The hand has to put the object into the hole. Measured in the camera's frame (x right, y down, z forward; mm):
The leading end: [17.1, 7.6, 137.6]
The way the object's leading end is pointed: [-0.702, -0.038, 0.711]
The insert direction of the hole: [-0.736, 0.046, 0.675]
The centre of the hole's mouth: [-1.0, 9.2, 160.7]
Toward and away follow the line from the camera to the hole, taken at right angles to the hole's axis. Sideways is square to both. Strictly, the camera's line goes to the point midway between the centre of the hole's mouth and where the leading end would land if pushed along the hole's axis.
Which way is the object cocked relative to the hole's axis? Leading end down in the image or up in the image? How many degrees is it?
4.9° up
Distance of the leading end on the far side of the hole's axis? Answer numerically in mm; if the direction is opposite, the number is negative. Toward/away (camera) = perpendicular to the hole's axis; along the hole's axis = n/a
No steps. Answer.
-5
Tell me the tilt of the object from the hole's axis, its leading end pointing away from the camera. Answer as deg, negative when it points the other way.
+2.7
